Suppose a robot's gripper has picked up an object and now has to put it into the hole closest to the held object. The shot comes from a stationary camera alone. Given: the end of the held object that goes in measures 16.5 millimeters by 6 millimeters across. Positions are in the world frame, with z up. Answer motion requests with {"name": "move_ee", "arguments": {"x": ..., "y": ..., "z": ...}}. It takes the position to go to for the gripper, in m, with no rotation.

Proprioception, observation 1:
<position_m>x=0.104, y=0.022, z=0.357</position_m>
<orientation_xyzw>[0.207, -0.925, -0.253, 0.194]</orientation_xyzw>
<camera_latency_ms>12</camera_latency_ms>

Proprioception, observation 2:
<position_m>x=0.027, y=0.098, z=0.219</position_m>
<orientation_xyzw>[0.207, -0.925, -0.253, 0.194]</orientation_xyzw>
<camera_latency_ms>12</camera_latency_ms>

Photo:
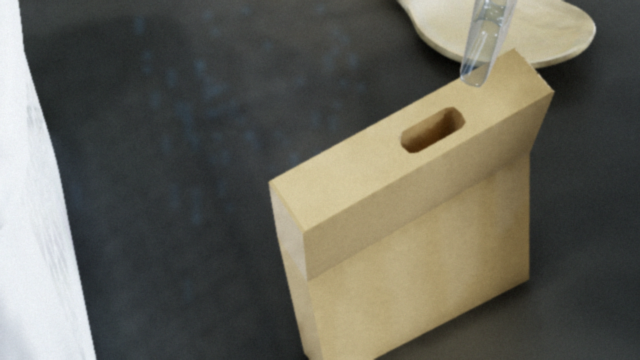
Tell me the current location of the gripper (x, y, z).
x=0.027, y=0.098, z=0.219
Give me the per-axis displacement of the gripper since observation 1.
x=-0.077, y=0.076, z=-0.138
